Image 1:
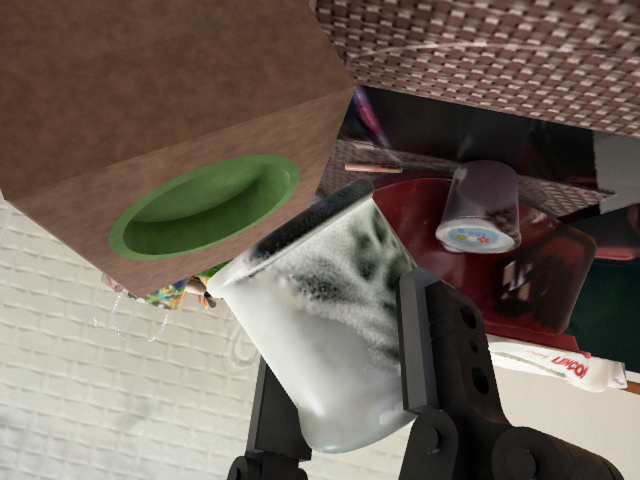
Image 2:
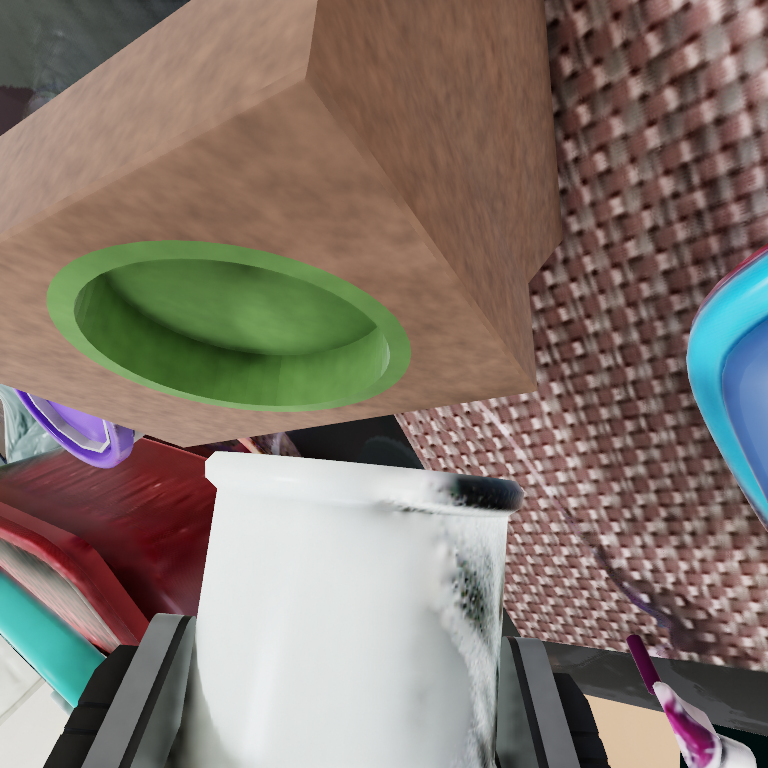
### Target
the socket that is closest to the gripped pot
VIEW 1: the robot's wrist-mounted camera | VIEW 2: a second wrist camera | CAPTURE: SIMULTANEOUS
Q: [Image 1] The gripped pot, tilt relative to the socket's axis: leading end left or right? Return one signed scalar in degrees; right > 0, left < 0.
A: -8.5

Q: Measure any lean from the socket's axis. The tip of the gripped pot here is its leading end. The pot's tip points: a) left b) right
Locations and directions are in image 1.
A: a

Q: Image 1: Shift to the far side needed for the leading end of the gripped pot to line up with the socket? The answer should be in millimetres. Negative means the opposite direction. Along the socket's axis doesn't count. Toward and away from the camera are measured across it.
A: 20.7

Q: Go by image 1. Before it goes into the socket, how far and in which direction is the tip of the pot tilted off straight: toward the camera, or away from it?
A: 11.1° toward the camera
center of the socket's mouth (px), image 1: (212, 213)
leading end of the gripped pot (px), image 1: (287, 230)
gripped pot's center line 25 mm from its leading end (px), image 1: (328, 292)
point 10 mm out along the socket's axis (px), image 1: (223, 235)
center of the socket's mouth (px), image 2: (241, 351)
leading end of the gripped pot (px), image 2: (366, 467)
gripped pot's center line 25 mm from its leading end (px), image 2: (353, 591)
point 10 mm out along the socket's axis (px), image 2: (234, 392)
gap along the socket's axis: 24.5 mm
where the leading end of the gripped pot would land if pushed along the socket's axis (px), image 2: (372, 364)
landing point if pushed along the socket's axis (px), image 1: (256, 169)
